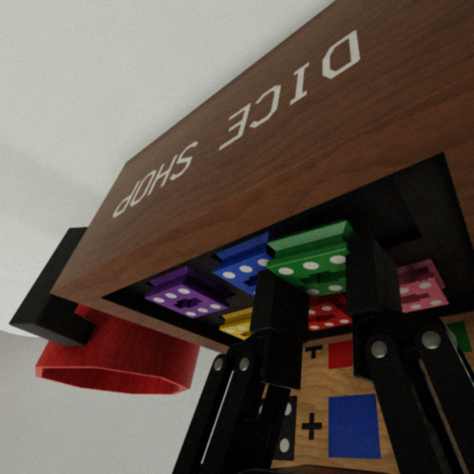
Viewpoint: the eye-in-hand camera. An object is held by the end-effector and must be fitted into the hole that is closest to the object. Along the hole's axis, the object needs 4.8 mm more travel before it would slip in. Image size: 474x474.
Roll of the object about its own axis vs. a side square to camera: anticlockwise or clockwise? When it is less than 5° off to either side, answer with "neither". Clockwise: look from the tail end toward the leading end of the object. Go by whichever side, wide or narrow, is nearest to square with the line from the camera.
Anticlockwise

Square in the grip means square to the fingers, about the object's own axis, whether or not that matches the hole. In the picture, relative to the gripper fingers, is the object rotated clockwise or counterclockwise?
It's rotated clockwise.

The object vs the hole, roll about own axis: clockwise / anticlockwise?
Clockwise

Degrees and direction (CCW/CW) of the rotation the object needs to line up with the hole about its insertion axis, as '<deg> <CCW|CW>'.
4.3 CCW

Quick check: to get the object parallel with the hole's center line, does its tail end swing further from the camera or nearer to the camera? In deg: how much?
4.2° nearer

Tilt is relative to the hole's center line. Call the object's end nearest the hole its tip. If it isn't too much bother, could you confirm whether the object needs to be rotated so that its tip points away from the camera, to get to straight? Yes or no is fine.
Yes

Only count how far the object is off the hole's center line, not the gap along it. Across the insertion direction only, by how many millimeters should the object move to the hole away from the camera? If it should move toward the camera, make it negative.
-2.7 mm

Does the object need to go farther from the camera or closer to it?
Closer to the camera, by 2.7 mm.

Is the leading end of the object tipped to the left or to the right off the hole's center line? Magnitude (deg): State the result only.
0.9° right

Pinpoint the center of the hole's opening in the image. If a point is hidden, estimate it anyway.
(365, 227)

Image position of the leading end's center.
(324, 246)

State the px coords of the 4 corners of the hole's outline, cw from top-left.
(303, 216), (393, 179), (422, 237), (345, 261)

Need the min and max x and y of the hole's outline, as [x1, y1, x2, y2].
[303, 179, 422, 261]

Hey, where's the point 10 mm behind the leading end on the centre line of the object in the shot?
(324, 274)

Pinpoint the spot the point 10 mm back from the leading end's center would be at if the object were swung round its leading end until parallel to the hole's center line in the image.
(324, 273)

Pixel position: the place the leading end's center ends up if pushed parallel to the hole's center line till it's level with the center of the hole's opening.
(324, 234)

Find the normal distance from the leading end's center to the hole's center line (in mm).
13.5

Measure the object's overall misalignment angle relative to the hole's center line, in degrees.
4.3
